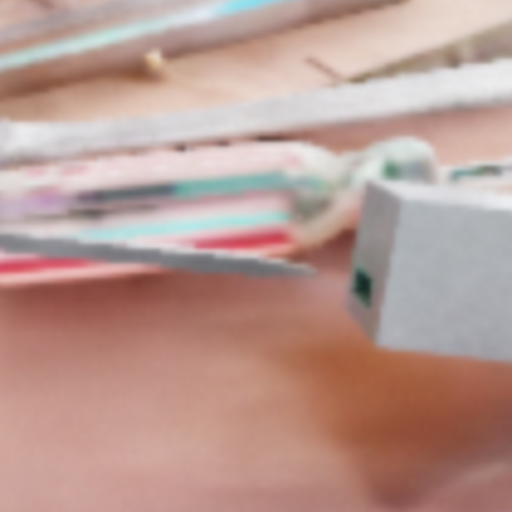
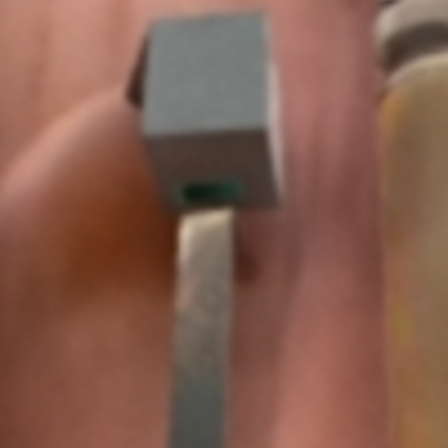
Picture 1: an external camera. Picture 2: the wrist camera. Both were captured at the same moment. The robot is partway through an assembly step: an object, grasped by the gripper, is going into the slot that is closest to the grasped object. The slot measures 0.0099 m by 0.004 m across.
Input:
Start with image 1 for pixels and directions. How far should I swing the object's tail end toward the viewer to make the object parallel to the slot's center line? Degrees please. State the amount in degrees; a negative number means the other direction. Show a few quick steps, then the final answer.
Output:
If it were straight, the object would be seen about 78° from end-on
It's seen about 79° from end-on
Its tail end leans 79 - 78 = 1° away from the viewer, so its leading end points toward the viewer
=> 1

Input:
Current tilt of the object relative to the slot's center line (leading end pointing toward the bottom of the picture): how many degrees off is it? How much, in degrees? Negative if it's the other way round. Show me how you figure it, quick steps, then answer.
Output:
Leading end at (312, 270)
30 mm back along its center line: (108, 251)
If it were straight, that would be at (108, 248)
The difference has a component of 3.1 px toward the bottom of the picture
At about 6.86 px/mm, that's 3.1 / 6.86 = 0.5 mm
Its tail end leans asin(0.5 / 30) = 1° that way, so its leading end points toward the top of the picture
=> -1
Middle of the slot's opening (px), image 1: (362, 286)
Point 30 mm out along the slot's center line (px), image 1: (159, 263)
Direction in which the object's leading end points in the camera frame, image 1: [1.00, 0.10, 0.00]
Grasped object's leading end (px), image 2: (207, 213)
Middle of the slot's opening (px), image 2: (209, 191)
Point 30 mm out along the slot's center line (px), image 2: (204, 309)
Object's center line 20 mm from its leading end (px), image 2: (204, 294)
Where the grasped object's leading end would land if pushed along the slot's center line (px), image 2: (208, 185)
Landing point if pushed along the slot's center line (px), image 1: (364, 276)

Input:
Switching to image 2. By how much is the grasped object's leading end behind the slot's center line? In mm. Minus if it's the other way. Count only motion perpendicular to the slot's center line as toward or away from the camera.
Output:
-1.5
